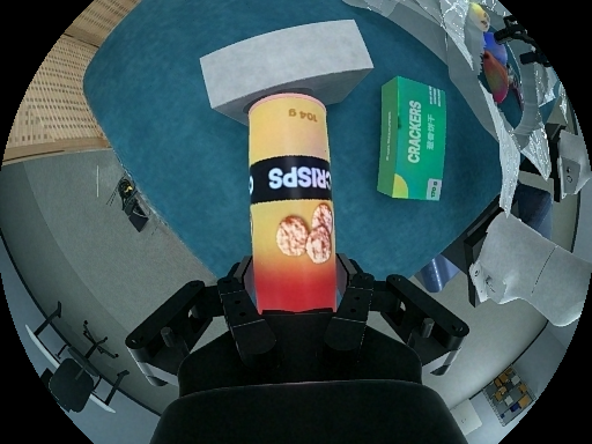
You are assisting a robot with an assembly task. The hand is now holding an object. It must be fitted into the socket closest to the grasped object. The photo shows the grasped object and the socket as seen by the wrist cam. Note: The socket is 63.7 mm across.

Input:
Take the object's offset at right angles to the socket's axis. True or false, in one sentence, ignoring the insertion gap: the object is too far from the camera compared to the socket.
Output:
False, it is not too far from the camera.
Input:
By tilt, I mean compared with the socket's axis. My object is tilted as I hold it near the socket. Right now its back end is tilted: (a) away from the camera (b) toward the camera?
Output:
b
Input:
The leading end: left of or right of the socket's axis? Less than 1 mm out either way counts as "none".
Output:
right
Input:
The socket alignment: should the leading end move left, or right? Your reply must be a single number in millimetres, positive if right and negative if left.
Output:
-4
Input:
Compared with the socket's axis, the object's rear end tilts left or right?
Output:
left
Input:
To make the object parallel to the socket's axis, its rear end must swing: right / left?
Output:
right
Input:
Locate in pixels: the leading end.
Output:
(287, 114)
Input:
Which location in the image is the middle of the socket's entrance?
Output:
(278, 101)
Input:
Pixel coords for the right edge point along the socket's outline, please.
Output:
(313, 92)
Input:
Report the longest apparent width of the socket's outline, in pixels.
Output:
73 px
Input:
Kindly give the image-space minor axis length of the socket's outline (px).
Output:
18 px
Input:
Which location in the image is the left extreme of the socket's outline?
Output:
(243, 112)
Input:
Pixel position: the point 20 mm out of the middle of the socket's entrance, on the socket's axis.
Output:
(284, 122)
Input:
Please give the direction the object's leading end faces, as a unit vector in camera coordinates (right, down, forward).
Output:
[-0.05, -1.00, 0.01]
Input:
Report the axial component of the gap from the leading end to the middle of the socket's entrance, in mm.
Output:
18 mm
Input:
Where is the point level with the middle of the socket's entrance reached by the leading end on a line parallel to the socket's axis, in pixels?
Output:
(281, 94)
